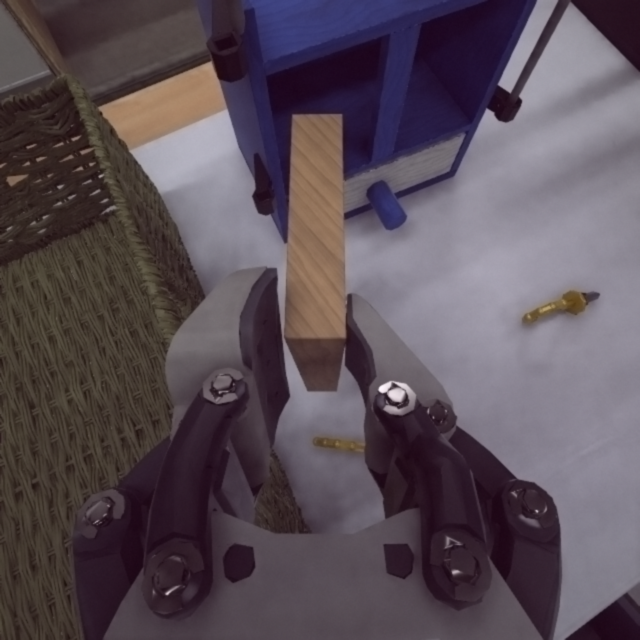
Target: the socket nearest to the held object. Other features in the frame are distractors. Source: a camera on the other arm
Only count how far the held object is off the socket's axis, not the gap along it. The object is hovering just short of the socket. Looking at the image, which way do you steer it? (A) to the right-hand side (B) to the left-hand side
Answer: B
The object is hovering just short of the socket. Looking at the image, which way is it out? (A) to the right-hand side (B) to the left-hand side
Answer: A
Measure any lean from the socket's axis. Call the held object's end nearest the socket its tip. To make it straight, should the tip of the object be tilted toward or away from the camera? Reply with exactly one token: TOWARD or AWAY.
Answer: AWAY
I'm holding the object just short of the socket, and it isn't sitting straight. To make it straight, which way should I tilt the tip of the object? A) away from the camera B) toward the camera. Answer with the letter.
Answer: A
